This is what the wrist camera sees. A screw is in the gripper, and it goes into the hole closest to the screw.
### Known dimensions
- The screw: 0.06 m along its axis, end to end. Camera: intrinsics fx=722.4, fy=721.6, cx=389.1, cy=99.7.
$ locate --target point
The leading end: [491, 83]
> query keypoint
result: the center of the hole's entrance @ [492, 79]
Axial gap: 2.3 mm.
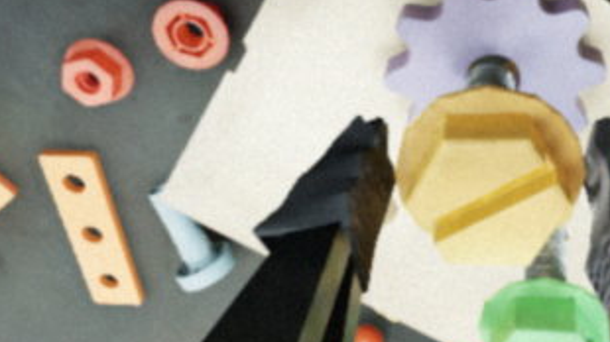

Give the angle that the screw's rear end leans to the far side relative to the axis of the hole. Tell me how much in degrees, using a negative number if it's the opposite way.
-10
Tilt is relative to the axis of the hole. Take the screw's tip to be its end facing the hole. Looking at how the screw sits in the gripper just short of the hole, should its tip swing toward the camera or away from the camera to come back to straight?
Its tip should swing 10° toward the camera.
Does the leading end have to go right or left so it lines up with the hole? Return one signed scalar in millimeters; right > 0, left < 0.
0
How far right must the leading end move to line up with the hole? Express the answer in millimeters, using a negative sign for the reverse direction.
0
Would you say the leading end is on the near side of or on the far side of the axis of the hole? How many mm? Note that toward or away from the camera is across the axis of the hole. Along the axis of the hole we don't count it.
0 mm
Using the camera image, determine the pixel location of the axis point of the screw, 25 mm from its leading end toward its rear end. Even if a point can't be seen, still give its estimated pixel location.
[491, 125]
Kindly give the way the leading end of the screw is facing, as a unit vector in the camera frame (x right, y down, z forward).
[0.14, -0.37, 0.92]
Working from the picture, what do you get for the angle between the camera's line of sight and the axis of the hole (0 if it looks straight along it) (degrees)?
30
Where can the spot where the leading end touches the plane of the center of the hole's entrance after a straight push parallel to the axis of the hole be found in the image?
[491, 79]
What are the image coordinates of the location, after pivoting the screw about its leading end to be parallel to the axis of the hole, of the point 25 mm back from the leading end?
[492, 143]
